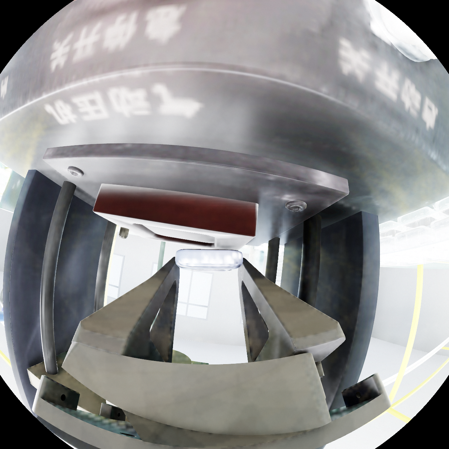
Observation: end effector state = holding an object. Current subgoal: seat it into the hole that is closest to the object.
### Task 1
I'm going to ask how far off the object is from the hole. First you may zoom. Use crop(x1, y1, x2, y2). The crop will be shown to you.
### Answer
crop(100, 130, 330, 360)
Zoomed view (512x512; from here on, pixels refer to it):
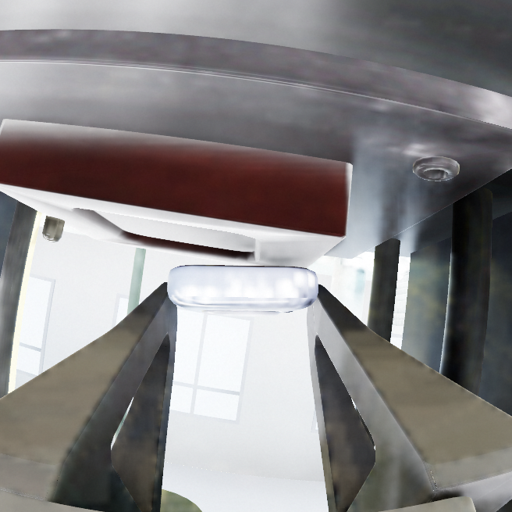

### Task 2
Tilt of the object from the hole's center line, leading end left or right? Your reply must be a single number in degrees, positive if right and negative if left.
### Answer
-8

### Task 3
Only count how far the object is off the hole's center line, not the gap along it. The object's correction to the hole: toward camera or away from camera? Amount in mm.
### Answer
Toward camera, 4.4 mm.

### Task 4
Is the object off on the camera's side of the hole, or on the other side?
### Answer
the other side

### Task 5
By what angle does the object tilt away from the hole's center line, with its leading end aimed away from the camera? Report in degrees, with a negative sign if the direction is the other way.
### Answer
3
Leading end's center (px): (241, 275)
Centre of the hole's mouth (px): (175, 240)
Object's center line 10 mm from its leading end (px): (241, 310)
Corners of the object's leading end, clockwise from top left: (164, 262), (323, 265), (294, 284), (183, 282)
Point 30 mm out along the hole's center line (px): (157, 346)
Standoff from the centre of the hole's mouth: 6.3 mm
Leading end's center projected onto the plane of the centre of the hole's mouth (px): (244, 254)
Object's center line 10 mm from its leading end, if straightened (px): (236, 309)
